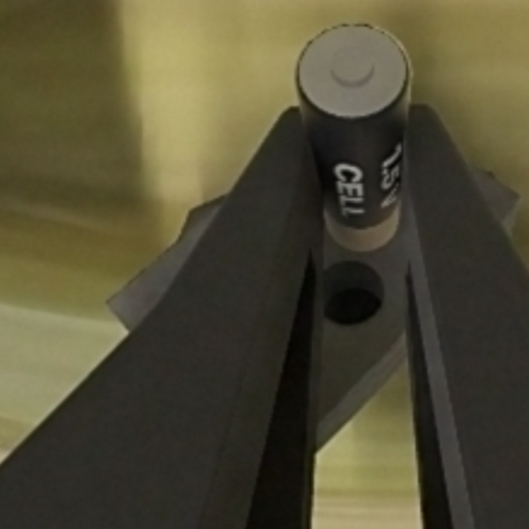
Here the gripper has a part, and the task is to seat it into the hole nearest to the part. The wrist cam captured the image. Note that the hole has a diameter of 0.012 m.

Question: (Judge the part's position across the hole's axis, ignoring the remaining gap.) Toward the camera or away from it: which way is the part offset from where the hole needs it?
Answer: Away
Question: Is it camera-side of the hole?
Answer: No.
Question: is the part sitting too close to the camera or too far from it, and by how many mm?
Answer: too far from the camera, 3.1 mm
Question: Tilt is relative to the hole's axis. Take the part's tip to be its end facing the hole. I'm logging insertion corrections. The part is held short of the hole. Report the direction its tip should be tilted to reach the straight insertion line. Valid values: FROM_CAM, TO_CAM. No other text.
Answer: TO_CAM
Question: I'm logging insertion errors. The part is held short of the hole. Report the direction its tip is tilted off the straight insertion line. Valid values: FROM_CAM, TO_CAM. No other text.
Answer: FROM_CAM
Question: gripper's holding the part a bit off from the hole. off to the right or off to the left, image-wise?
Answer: to the right
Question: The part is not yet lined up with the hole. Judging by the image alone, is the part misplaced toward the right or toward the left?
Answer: Toward the right
